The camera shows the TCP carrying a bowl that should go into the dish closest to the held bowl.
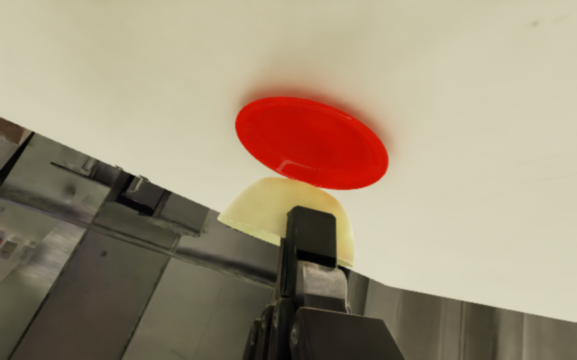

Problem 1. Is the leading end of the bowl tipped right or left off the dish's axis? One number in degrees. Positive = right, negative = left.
1

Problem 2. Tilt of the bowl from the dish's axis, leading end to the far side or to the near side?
near side

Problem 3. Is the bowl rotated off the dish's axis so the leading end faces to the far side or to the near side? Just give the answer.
near side

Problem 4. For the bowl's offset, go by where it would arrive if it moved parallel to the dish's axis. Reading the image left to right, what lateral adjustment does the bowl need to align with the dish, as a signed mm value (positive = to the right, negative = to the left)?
-5 mm

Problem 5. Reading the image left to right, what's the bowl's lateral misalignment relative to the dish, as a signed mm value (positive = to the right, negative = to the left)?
+5 mm

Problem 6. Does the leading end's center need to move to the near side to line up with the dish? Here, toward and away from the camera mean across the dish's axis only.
yes

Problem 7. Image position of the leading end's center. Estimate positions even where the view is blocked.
(303, 189)

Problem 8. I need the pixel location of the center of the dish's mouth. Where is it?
(306, 152)

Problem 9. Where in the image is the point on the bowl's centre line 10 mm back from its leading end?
(298, 204)

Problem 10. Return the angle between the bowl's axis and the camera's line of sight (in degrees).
74 deg

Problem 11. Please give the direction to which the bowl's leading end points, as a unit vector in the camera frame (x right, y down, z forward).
[0.32, -0.90, 0.28]

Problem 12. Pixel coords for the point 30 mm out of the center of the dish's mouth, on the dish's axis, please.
(292, 195)

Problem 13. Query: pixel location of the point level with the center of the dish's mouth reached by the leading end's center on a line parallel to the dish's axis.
(313, 157)

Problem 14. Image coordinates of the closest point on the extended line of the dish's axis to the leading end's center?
(295, 184)
